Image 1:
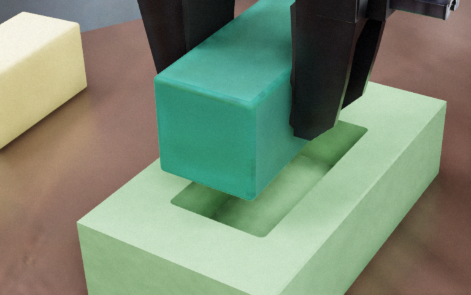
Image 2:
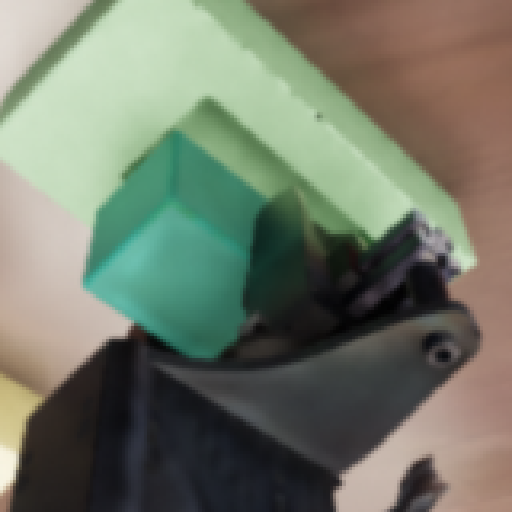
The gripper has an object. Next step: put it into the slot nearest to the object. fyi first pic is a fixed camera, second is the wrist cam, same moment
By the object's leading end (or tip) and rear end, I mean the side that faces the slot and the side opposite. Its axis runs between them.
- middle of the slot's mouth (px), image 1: (274, 163)
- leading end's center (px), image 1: (260, 133)
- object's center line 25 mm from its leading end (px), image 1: (261, 54)
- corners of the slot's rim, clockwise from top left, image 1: (167, 202), (283, 104), (369, 128), (263, 239)
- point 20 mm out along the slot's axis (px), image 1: (274, 102)
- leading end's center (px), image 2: (235, 244)
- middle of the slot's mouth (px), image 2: (258, 216)
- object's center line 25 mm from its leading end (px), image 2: (237, 312)
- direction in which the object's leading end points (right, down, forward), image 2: [-0.07, -0.55, 0.83]
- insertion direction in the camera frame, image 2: [-0.05, -0.56, 0.83]
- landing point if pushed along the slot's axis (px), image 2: (235, 226)
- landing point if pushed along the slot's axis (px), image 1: (261, 155)

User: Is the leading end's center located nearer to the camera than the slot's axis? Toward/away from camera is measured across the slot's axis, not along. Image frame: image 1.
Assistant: no

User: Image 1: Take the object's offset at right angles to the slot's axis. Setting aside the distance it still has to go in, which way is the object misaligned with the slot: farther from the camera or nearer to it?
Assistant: Farther

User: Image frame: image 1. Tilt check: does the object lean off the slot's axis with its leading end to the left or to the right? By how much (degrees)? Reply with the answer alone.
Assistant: left, 1°

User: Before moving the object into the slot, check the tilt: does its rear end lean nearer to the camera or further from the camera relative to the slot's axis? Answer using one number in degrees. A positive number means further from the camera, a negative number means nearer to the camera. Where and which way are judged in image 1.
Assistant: -1

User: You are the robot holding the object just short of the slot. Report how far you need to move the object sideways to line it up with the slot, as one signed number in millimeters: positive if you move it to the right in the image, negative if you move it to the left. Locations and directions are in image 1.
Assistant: +3.9 mm

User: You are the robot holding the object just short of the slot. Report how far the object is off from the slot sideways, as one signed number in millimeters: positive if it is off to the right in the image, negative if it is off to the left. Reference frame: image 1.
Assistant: -3.9 mm

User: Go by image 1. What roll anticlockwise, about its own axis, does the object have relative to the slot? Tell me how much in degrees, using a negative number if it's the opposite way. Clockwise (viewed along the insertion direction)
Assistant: +2

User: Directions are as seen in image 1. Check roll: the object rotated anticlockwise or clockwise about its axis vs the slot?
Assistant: anticlockwise

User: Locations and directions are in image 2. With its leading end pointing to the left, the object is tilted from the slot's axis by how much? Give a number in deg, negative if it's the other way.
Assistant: +1
